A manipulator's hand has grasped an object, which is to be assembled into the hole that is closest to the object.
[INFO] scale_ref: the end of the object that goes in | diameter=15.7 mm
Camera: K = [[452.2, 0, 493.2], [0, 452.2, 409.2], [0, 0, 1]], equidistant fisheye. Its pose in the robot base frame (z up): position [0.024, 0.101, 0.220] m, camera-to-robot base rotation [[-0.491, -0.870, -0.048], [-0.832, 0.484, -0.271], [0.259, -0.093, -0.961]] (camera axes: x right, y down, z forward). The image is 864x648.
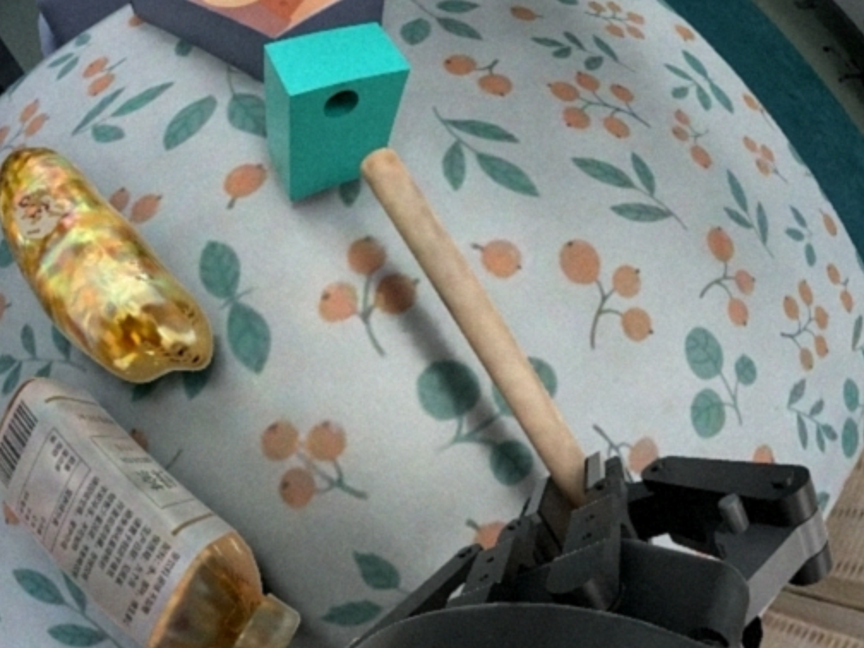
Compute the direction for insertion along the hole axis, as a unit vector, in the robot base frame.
[1.00, 0.00, 0.00]
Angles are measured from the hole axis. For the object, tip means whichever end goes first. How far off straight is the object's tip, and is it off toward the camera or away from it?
7.0°, toward the camera
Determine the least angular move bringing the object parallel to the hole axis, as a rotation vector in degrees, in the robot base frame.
[0, 6, -5]
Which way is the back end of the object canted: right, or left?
It's canted right.
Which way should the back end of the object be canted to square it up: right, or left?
It should be canted left.
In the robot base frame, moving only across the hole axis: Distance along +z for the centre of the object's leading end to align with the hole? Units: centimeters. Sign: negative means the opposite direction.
-0.2
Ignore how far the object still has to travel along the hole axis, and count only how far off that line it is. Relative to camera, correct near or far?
Far
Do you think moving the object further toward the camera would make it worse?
Yes
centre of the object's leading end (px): [373, 155]
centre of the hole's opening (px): [341, 104]
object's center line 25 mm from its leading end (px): [404, 203]
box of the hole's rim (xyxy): [323, 90, 358, 117]
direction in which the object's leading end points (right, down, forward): [-0.53, -0.83, -0.17]
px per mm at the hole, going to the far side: 1.4
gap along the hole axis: 3.5 cm
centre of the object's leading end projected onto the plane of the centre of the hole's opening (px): [340, 101]
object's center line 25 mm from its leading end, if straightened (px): [400, 202]
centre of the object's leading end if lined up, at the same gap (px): [373, 158]
